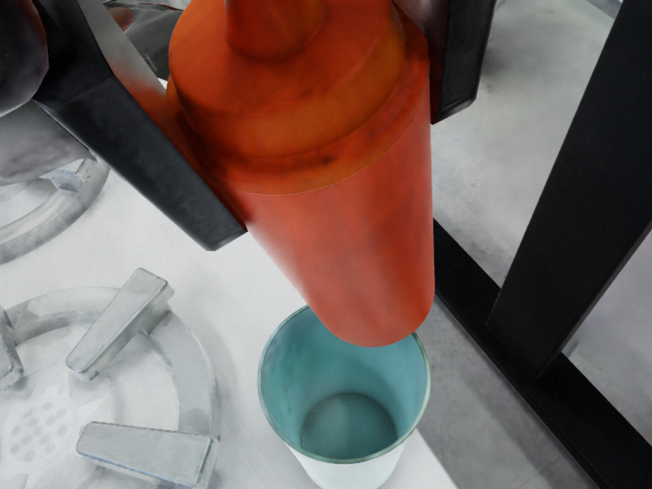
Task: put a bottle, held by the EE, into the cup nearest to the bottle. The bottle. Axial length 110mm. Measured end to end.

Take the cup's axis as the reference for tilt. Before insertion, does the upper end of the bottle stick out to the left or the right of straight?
left
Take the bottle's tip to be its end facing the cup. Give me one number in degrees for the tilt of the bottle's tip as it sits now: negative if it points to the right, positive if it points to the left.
-8.5°
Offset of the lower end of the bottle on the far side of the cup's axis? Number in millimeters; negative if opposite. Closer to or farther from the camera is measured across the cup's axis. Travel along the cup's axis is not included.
21
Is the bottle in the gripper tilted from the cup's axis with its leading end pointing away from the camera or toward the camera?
Away
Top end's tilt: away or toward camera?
toward
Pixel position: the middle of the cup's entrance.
[342, 371]
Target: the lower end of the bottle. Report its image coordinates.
[372, 287]
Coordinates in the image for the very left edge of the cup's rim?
[260, 371]
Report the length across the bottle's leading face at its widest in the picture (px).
122 px
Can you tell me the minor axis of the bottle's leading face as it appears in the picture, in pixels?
114 px
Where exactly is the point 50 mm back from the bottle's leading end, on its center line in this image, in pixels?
[339, 198]
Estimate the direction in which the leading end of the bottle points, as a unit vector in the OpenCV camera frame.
[0.21, 0.41, 0.89]
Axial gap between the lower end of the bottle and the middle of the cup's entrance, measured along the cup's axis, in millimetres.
9 mm
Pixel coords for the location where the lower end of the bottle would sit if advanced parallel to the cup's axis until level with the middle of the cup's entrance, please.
[372, 305]
